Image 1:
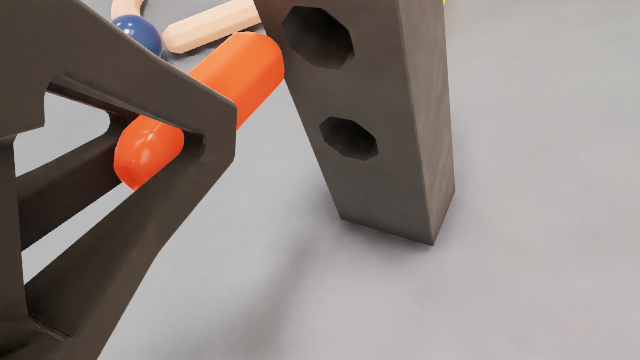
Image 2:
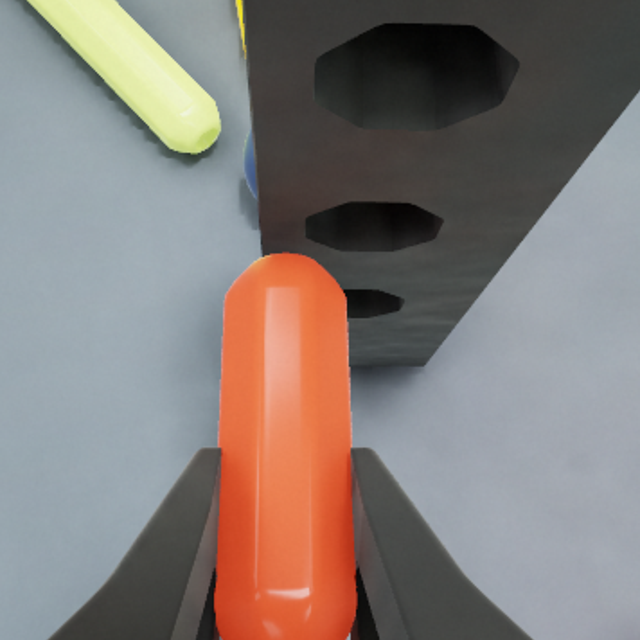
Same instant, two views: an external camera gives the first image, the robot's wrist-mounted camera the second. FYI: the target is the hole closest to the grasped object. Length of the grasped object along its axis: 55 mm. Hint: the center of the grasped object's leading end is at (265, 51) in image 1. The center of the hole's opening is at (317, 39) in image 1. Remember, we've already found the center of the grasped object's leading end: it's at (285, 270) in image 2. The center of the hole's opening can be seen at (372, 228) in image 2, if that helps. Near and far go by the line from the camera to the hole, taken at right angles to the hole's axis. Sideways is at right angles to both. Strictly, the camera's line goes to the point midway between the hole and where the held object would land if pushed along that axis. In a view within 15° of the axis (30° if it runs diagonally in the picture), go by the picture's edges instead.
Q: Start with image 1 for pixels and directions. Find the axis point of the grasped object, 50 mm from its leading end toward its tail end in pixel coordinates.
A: (147, 166)

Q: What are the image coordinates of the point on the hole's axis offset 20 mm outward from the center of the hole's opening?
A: (283, 90)

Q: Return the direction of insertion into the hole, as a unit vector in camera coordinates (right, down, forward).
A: [0.43, -0.78, 0.45]

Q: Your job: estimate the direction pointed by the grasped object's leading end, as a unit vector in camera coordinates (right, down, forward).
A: [0.46, -0.66, 0.60]

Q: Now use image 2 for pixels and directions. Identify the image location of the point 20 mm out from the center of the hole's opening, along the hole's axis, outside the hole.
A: (375, 355)

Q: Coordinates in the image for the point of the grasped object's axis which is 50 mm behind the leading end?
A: (284, 626)

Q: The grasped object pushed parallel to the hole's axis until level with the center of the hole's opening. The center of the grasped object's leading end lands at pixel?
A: (286, 228)

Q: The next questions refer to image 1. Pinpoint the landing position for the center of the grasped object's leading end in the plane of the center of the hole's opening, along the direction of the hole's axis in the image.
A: (277, 35)

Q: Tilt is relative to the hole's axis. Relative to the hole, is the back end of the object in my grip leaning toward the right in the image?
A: No

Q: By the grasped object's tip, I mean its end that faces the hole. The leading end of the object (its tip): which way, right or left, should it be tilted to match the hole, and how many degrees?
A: Left, 6.8°

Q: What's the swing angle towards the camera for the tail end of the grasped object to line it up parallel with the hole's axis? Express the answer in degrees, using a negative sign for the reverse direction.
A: -8.8

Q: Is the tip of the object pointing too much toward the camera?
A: No

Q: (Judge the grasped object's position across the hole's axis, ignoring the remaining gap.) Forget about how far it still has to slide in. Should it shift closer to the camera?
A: Yes

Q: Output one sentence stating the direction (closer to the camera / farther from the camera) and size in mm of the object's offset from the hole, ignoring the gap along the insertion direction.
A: The object is 9 mm farther from the camera.

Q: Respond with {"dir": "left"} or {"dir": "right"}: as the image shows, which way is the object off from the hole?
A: {"dir": "left"}

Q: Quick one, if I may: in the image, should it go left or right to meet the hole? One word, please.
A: right

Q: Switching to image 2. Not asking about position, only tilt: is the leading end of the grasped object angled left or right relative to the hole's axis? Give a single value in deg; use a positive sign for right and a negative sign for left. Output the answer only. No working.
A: -1.3
